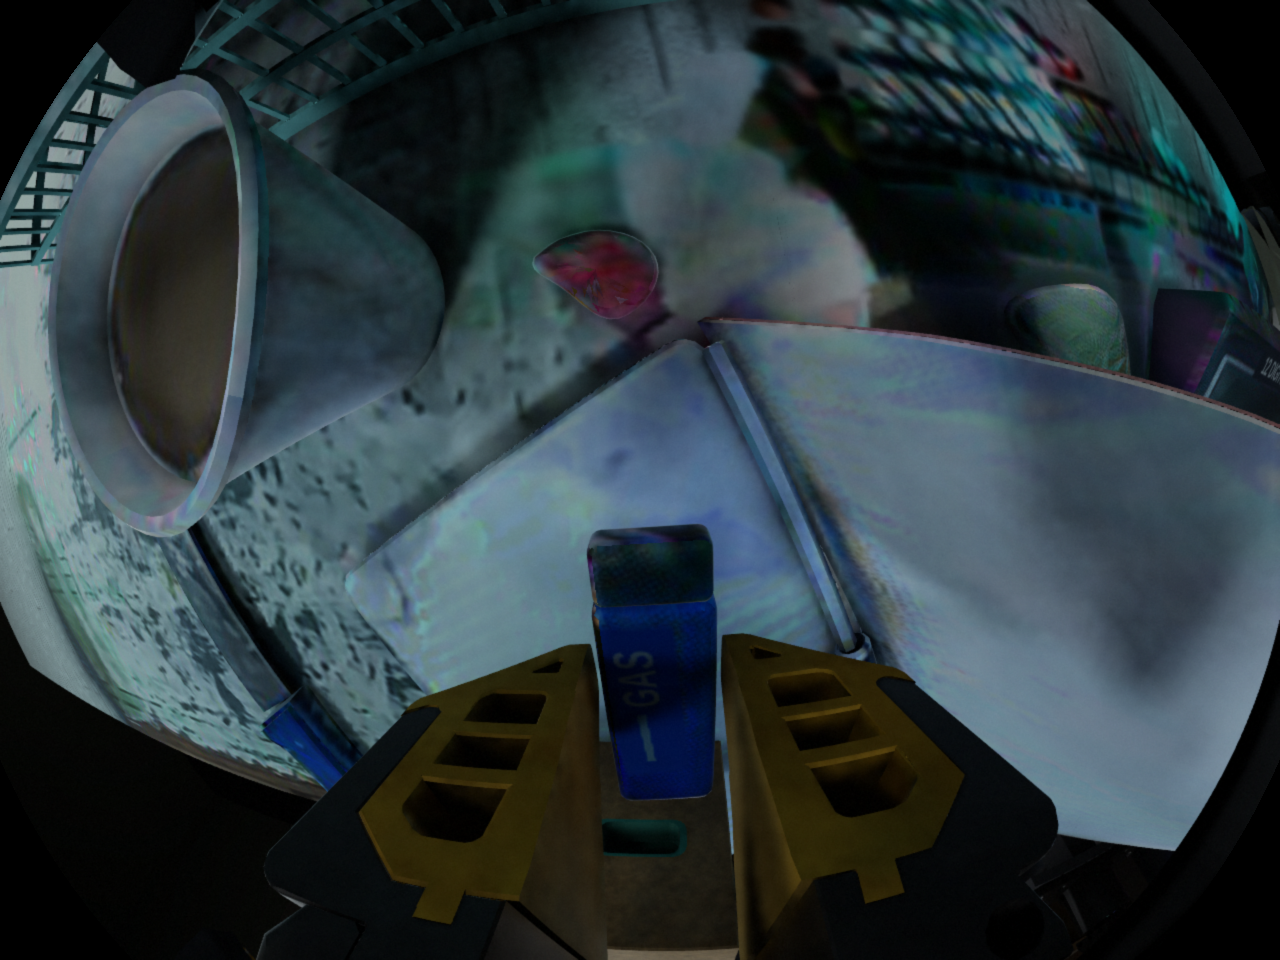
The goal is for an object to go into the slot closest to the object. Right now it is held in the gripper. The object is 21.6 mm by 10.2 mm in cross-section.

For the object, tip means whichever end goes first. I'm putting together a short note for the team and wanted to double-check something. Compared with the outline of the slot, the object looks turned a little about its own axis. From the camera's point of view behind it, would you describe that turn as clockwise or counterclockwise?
Counterclockwise
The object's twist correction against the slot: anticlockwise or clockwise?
The twist correction is clockwise.
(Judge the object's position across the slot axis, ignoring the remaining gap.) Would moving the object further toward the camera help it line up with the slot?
No
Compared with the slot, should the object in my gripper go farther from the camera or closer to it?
It should go farther from the camera.
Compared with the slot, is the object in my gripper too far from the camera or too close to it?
It's too close to the camera.
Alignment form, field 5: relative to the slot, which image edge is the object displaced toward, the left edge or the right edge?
Right edge
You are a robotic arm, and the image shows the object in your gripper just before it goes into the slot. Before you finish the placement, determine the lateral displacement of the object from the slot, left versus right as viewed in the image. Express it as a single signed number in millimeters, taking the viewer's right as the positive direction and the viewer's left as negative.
+7.8 mm
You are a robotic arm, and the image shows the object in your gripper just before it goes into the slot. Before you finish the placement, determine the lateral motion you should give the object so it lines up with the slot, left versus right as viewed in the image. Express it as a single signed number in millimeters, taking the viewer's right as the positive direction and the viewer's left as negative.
-7.8 mm
